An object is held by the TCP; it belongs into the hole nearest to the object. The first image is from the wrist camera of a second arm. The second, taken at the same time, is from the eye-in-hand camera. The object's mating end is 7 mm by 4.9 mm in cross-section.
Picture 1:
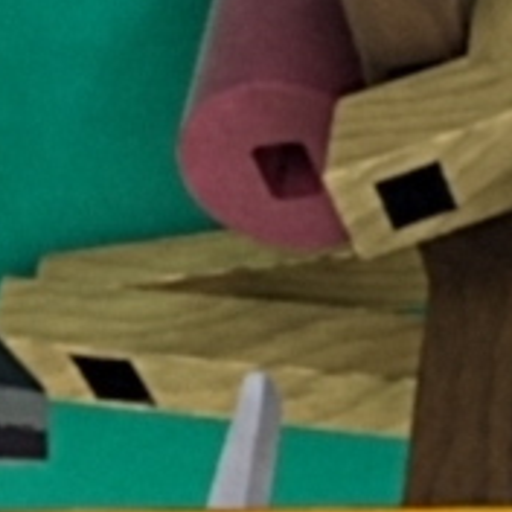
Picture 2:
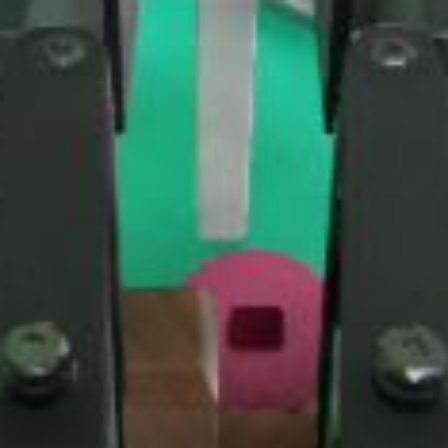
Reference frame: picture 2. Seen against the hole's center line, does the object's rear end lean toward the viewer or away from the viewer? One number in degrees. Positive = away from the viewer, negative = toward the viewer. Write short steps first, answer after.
If it were straight, the object would be seen about 26° from end-on
It's seen about 28° from end-on
Its rear end leans 28 - 26 = 2° away from the viewer, so its leading end points toward the viewer
Answer: +2
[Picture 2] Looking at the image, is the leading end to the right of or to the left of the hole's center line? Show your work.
Leading end at [221, 231], hole at [255, 328]
Gap along the axis ≈ 34.6 mm
Pushed straight in, it lands at [218, 326]
Its miss has a component of 36.5 px to the left
Scale that way ≈ 6.02 px/mm
Offset = 36.5 / 6.02 = 6.1 mm
Answer: left
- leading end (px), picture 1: [265, 387]
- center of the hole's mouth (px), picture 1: [287, 171]
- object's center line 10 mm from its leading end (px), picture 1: [252, 445]
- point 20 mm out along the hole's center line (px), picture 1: [267, 273]
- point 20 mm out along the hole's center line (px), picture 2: [259, 276]
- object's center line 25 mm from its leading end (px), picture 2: [222, 141]
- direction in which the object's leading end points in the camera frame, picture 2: [0.01, 0.64, 0.77]
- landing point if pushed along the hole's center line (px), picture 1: [300, 204]
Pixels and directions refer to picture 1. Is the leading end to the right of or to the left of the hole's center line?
right
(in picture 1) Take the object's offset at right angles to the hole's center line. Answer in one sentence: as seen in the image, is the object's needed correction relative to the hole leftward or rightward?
Its needed correction is leftward.
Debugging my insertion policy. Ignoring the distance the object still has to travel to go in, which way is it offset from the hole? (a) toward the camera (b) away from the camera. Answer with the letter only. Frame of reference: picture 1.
b
